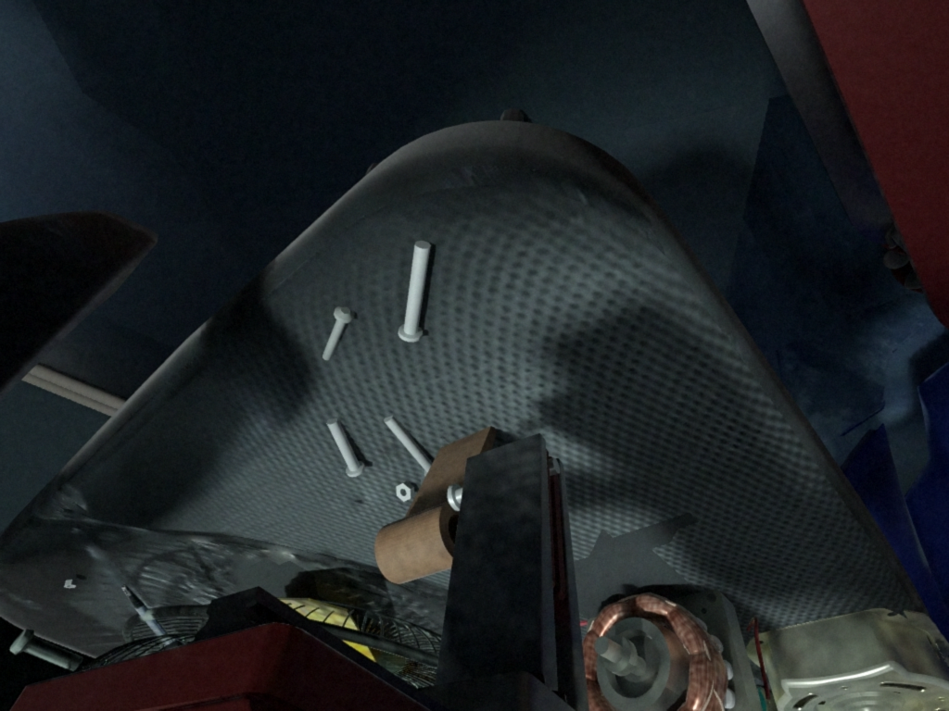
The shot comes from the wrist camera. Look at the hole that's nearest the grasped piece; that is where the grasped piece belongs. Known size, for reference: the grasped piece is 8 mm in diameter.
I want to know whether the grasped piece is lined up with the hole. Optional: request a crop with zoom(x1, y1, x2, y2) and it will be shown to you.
zoom(350, 420, 510, 580)
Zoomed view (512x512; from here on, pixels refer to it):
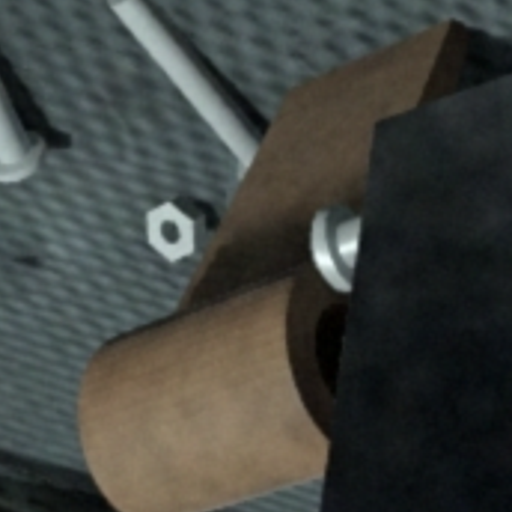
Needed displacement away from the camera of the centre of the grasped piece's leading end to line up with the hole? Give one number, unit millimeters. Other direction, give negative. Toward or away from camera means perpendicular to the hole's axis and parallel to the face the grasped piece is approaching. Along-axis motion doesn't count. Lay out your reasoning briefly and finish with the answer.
Leading end at [324, 252], hole at [349, 356]
Gap along the axis ≈ 2.8 mm
Pushed straight in, it lands at [302, 261]
Its miss has a component of 15.2 px towards the camera
Scale that way ≈ 6.16 px/mm
Offset = 15.2 / 6.16 = 2.5 mm
=> +2.5
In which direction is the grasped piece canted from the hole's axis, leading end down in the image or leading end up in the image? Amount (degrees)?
3° up
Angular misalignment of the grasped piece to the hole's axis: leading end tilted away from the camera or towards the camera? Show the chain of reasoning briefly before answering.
Leading end at [324, 252]
10 mm back along its center line: [415, 223]
If it were straight, that would be at [408, 220]
The difference has a component of 6.3 px away from the camera
At about 5.77 px/mm, that's 6.3 / 5.77 = 1.1 mm
Its tail end leans asin(1.1 / 10) = 6° that way, so its leading end points towards the camera
=> Towards
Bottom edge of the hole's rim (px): [366, 411]
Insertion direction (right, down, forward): [-0.79, 0.41, 0.45]
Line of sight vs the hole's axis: 55°
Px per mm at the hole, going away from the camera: 6.1
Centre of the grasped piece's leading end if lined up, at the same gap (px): [372, 349]
